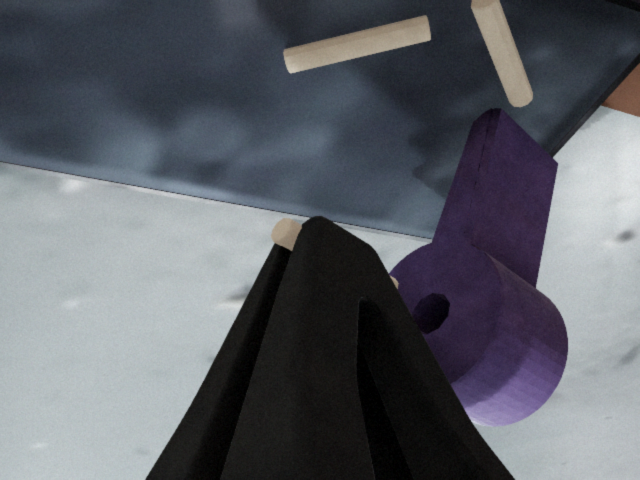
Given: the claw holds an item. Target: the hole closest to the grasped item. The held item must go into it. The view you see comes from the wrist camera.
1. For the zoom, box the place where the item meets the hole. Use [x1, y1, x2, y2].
[220, 170, 520, 470]
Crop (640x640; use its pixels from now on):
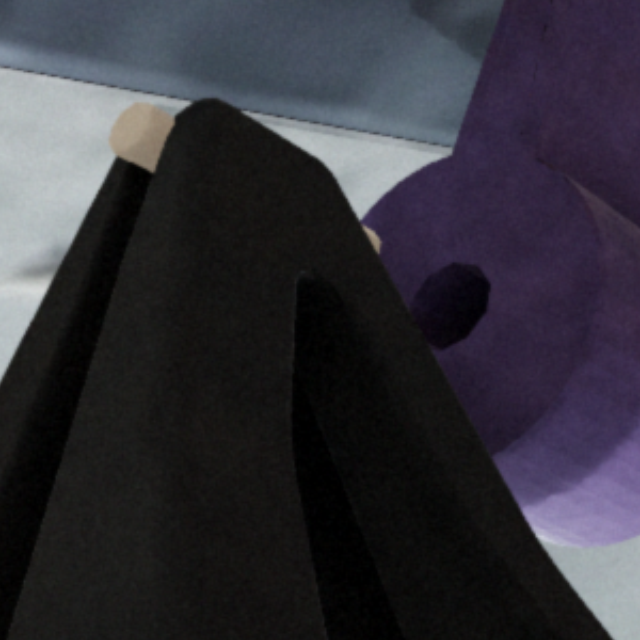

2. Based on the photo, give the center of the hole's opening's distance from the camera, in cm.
14.5 cm

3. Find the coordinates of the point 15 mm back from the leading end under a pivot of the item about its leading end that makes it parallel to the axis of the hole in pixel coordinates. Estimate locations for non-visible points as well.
(238,184)

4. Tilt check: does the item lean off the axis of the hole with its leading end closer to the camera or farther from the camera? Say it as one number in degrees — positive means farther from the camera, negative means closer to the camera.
-0.6

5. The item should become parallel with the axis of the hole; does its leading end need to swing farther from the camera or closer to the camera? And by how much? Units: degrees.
0.6° farther

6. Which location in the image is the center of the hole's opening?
(447,306)

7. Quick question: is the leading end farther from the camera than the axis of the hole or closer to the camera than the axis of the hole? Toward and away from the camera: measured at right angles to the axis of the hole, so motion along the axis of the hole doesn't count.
Closer

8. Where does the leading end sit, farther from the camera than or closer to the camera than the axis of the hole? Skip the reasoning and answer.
Closer

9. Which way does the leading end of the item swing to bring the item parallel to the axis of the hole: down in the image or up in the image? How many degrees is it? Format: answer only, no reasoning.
0.6° down

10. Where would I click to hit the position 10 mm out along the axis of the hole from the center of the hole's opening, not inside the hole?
(380,267)

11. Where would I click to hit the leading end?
(360,254)

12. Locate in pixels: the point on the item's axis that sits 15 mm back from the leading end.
(236,185)

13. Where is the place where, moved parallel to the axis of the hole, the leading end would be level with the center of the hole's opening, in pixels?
(477,321)

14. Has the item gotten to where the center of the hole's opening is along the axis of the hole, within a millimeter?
No
